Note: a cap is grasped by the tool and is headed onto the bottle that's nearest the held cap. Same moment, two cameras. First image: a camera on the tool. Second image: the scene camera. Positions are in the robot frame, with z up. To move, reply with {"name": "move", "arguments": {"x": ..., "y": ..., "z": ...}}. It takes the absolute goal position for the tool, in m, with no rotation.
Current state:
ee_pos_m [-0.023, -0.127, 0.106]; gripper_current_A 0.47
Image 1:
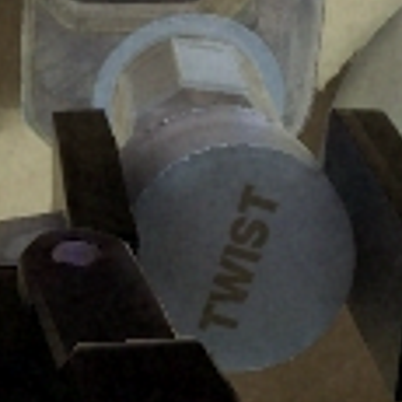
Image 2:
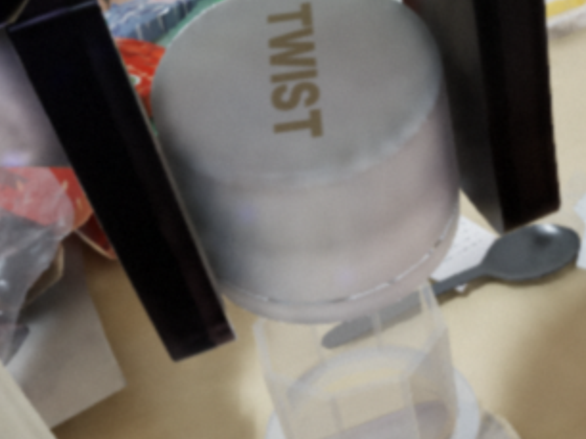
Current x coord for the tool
-0.023 m
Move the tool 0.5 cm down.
{"name": "move", "arguments": {"x": -0.023, "y": -0.127, "z": 0.101}}
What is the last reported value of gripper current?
0.47 A
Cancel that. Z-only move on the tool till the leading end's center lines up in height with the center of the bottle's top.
{"name": "move", "arguments": {"x": -0.023, "y": -0.127, "z": 0.088}}
